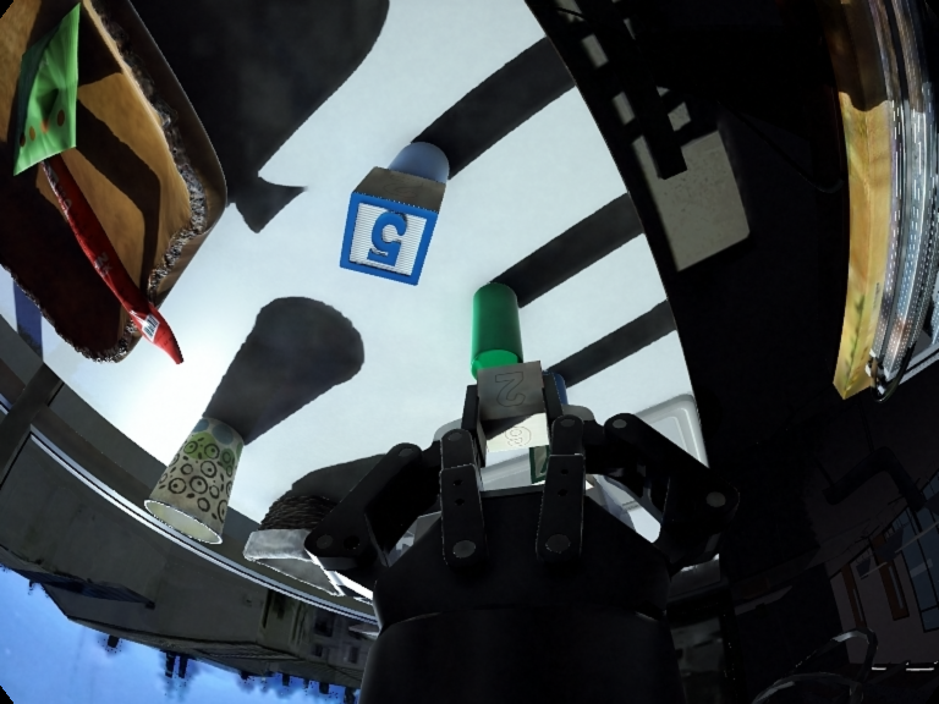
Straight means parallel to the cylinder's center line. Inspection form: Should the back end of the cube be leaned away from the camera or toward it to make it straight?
The back end should be leaned 5° toward the camera.

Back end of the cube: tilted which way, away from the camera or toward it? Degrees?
Away from the camera, 5°

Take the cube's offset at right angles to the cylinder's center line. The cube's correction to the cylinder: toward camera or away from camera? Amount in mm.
Away from camera, 3 mm.

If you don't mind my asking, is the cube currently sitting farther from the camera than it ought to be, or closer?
closer

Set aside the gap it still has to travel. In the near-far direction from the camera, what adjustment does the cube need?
Move it farther from the camera.

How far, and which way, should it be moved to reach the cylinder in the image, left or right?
7 mm left

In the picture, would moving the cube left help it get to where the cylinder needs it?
Yes

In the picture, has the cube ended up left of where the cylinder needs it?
No
